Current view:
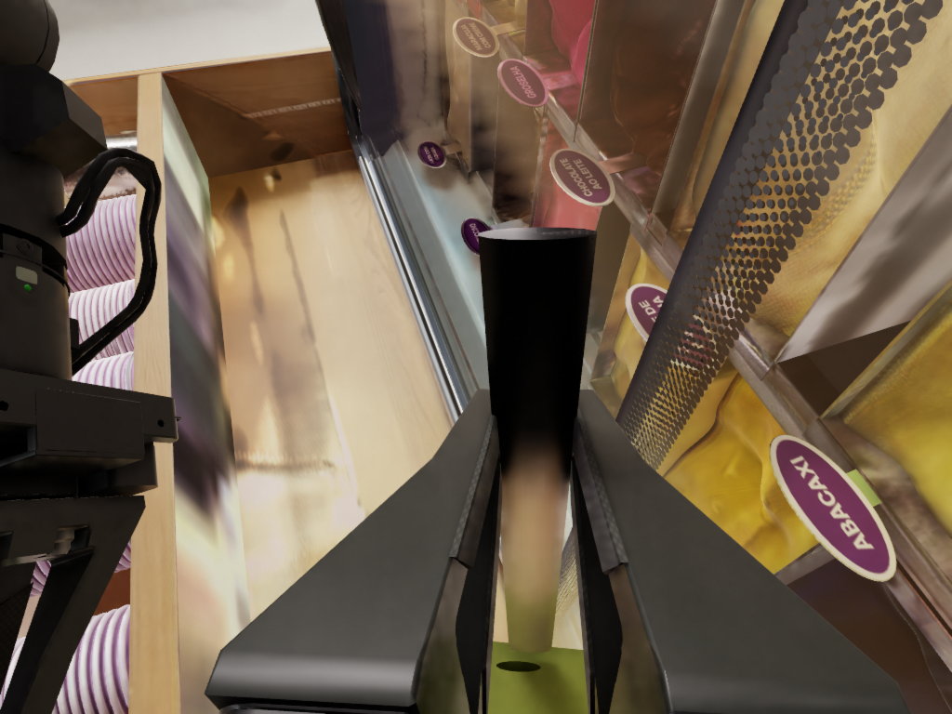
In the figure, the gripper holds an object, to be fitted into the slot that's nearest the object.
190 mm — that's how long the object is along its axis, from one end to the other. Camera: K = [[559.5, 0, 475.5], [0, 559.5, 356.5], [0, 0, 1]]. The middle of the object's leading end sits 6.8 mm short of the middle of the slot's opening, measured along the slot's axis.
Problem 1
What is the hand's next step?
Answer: Tilt the object's tail end 5 degrees away from the camera, pivoting on its leading end. Move the object 4.6 mm left and 4.3 mm toward the camera. Then slide it straight in.
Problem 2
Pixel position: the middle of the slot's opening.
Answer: (518, 666)
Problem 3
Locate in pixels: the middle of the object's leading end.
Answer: (530, 648)
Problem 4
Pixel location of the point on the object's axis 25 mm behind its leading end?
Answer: (530, 626)
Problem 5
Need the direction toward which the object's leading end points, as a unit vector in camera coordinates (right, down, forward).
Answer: [0.07, 0.68, 0.73]
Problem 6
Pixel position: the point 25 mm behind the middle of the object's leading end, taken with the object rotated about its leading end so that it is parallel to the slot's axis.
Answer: (530, 620)
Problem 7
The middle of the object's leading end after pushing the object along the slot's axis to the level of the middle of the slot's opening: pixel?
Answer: (530, 655)
